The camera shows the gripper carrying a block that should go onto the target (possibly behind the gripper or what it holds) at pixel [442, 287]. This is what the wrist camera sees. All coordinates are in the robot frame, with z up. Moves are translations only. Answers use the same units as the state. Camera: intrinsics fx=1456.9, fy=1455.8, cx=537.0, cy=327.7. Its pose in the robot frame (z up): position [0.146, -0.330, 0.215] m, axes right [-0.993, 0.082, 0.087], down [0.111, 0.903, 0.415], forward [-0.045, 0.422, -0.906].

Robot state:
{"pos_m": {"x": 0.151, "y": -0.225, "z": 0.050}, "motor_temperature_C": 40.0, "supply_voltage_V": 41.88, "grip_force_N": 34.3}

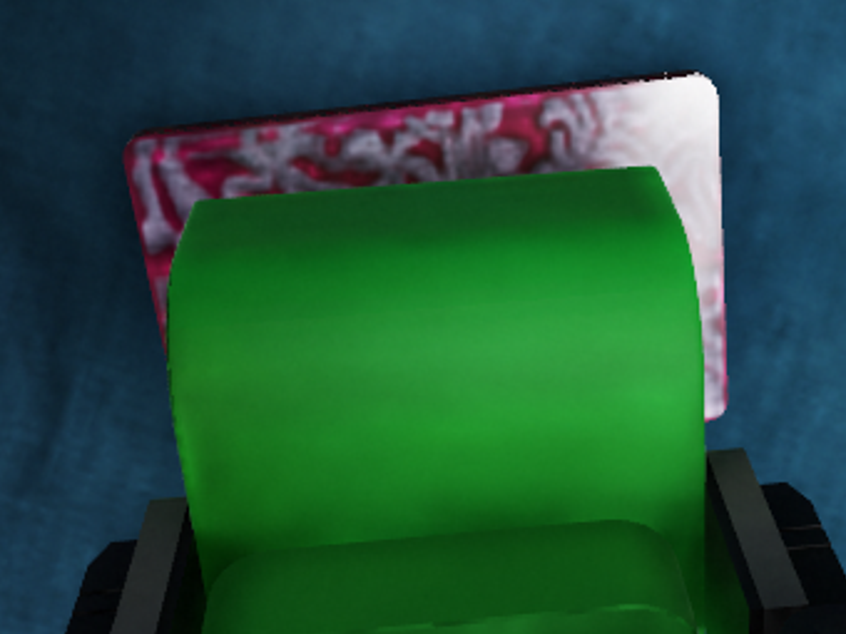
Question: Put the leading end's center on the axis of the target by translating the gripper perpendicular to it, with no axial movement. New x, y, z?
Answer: {"x": 0.150, "y": -0.232, "z": 0.050}

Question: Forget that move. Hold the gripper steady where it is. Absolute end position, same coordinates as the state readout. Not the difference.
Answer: {"x": 0.151, "y": -0.225, "z": 0.050}
